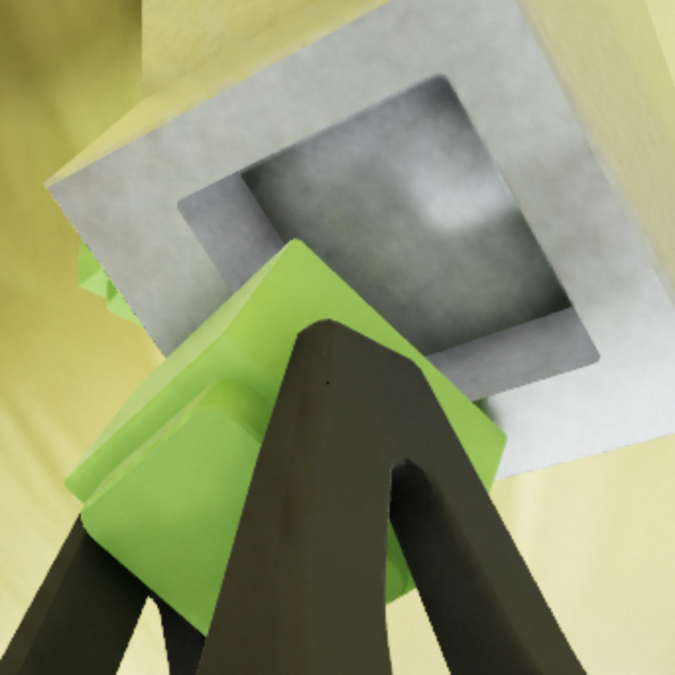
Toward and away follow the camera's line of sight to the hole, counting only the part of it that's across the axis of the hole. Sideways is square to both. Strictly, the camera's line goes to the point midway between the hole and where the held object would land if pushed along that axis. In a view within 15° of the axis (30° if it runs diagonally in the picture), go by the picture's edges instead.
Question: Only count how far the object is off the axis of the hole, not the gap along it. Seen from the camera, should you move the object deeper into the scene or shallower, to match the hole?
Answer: Shallower
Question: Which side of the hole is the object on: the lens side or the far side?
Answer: the far side
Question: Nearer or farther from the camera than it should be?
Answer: farther
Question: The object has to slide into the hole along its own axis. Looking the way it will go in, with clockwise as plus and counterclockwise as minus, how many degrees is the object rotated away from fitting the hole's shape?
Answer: -17°
